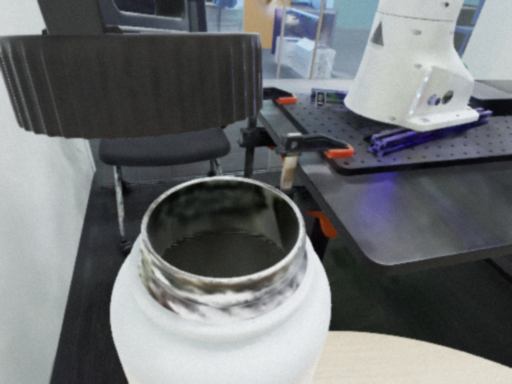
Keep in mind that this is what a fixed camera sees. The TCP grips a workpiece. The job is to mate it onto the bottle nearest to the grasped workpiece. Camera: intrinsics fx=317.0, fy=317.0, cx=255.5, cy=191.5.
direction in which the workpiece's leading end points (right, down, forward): [0.01, 0.90, 0.44]
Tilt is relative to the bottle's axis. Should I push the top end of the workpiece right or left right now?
Right
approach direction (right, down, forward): [-0.06, 0.82, 0.57]
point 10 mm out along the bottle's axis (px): [225, 195]
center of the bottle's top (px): [225, 217]
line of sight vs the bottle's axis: 51°
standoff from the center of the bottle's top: 36.3 mm
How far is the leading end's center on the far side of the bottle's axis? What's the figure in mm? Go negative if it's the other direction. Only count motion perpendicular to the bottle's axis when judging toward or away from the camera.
11.9
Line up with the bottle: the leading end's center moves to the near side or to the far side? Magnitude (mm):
near side, 11.9 mm
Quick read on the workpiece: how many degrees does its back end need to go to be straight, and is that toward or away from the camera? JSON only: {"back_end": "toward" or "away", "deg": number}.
{"back_end": "toward", "deg": 9}
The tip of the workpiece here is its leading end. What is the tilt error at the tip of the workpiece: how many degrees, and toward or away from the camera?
9° toward the camera
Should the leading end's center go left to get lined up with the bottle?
no
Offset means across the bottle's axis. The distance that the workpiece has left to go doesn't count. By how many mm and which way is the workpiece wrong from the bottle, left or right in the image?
21.6 mm left
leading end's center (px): [151, 108]
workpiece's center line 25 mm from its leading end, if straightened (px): [140, 16]
